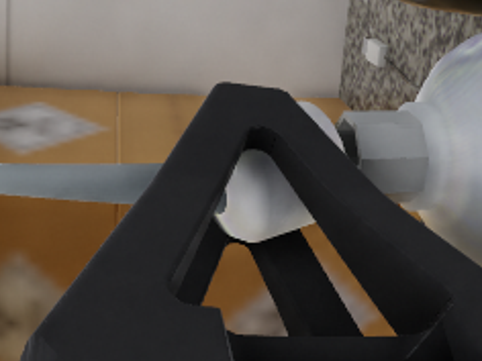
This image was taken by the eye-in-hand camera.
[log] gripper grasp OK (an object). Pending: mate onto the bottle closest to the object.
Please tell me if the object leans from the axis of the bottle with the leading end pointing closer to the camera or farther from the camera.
Farther
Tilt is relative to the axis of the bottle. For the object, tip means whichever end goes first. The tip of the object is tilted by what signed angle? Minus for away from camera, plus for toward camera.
-17°
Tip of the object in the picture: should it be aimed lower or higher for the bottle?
lower
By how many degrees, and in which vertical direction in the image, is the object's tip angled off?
13° up
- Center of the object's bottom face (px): x=311, y=160
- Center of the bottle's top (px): x=344, y=159
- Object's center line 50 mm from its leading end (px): x=78, y=221
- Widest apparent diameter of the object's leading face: 120 px
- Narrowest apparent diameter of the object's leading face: 66 px
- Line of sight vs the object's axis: 57°
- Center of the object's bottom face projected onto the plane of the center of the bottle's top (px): x=345, y=159
